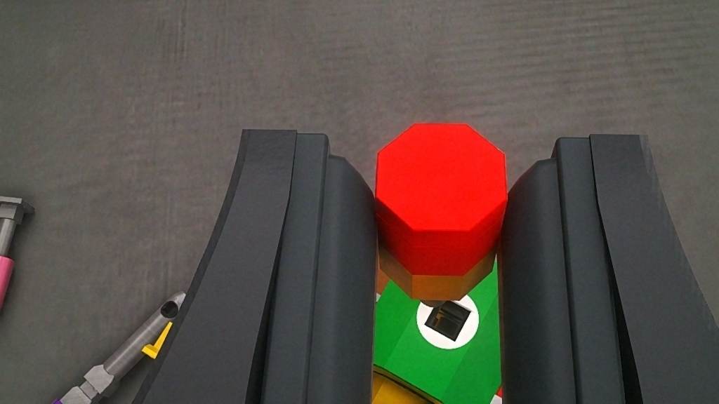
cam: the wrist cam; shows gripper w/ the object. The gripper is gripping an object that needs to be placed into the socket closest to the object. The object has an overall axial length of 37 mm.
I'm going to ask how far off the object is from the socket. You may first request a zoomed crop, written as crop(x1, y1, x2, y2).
crop(310, 124, 590, 404)
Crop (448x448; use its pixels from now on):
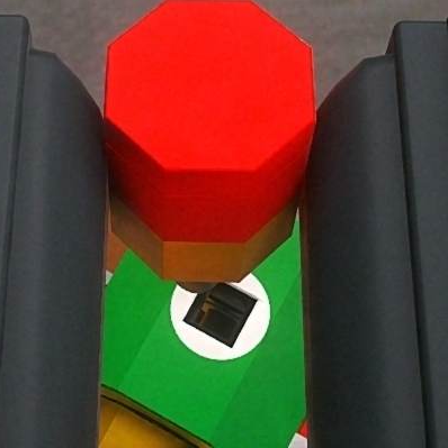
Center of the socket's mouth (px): [220, 310]
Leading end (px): [196, 278]
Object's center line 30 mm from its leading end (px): [206, 127]
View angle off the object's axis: 24°
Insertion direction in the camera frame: [0.06, 0.35, 0.93]
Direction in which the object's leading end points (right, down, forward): [0.05, 0.52, 0.85]
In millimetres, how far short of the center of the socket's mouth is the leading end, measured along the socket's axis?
Can't tell exactly from nearly end-on: about 26 to 43 mm. A look from the side would settle it.
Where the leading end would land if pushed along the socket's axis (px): [188, 345]
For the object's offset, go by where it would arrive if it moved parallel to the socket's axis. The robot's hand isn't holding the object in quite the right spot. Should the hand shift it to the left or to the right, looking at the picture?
It should shift it to the right.
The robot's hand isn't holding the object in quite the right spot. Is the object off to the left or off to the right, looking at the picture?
It's off to the left.
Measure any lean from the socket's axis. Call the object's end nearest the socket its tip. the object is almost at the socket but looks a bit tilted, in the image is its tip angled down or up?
its tip is angled down.
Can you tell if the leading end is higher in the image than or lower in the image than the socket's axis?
Lower
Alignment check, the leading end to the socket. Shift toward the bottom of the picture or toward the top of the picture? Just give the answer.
Up
